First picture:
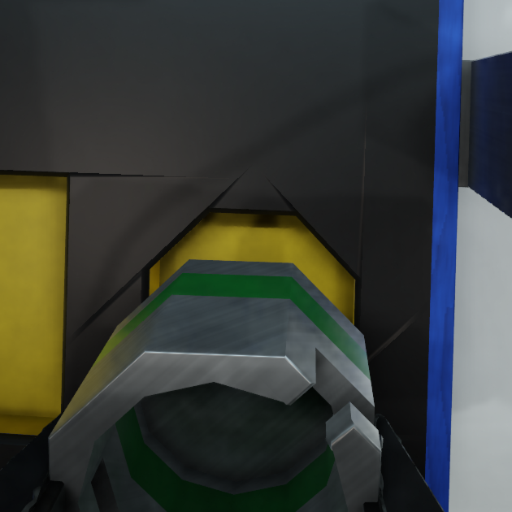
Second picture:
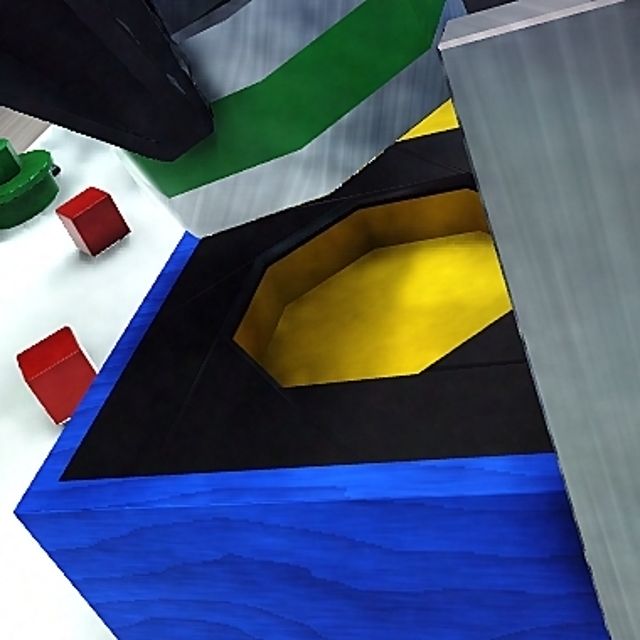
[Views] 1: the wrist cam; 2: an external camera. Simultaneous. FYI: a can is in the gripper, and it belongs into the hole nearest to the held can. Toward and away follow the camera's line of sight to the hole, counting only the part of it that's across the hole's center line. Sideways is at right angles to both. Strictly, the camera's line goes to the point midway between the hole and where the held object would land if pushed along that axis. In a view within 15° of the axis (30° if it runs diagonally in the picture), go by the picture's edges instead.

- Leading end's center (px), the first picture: [239, 377]
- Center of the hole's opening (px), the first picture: [247, 320]
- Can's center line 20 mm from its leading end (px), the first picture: [223, 455]
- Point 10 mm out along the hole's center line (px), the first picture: [240, 337]
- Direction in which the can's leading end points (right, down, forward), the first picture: [0.03, -0.13, 0.99]
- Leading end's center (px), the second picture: [306, 120]
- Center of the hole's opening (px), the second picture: [380, 269]
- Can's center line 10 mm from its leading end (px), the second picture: [266, 50]
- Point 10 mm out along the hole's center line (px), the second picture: [357, 209]
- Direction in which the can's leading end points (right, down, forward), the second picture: [0.49, 0.69, 0.53]
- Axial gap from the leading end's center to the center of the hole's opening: 25 mm
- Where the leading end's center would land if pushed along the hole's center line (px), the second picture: [369, 279]
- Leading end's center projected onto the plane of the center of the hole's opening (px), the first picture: [257, 326]
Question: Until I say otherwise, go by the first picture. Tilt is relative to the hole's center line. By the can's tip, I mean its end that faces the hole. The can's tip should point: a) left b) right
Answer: b
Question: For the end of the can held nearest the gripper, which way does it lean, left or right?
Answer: right
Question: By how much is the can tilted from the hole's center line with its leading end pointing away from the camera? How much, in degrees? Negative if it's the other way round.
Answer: -6
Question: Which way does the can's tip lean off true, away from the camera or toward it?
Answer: Toward
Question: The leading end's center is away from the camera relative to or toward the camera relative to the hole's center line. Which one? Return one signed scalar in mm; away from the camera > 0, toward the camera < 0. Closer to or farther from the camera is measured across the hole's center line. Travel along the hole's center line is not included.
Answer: 0
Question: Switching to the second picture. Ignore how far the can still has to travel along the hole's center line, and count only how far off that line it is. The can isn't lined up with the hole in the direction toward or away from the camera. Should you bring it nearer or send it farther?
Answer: Farther
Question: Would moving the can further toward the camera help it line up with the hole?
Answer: No
